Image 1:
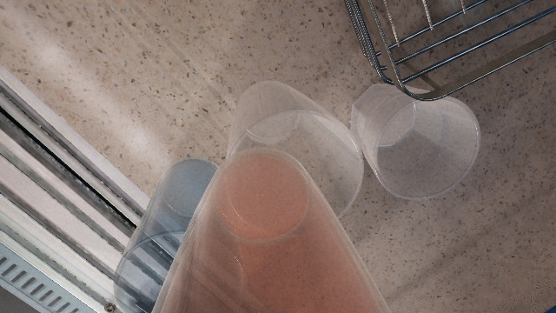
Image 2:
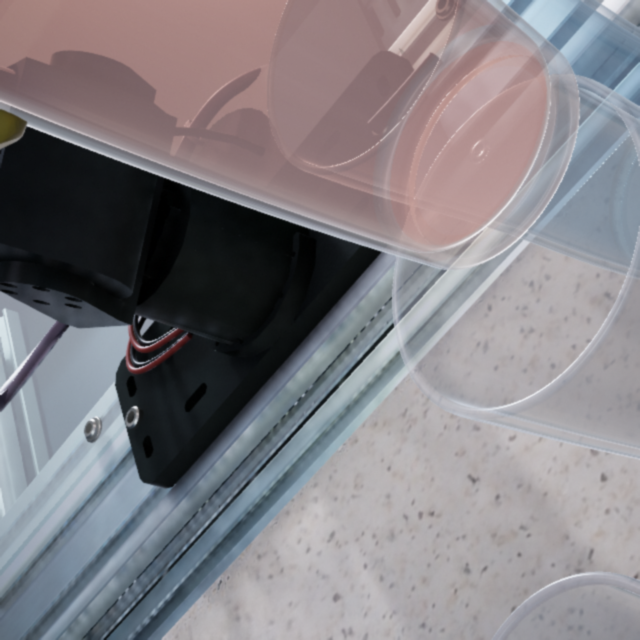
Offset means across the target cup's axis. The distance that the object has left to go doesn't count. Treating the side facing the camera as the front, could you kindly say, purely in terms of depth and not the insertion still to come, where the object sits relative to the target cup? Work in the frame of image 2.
Behind it
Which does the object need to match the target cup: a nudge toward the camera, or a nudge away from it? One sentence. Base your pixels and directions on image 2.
It needs a nudge toward the camera.
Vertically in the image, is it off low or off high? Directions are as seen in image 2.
High
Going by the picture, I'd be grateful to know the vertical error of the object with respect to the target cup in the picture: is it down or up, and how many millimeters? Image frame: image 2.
Up, 16.6 mm
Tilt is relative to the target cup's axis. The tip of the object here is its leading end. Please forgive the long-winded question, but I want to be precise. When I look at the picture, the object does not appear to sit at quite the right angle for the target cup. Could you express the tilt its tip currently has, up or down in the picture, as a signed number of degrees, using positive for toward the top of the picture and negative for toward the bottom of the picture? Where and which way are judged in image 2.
-4°
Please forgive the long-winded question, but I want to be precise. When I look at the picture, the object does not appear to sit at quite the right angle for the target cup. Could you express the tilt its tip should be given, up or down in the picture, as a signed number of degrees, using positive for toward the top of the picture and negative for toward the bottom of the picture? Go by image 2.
+4°
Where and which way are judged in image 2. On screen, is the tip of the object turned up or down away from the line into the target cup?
down
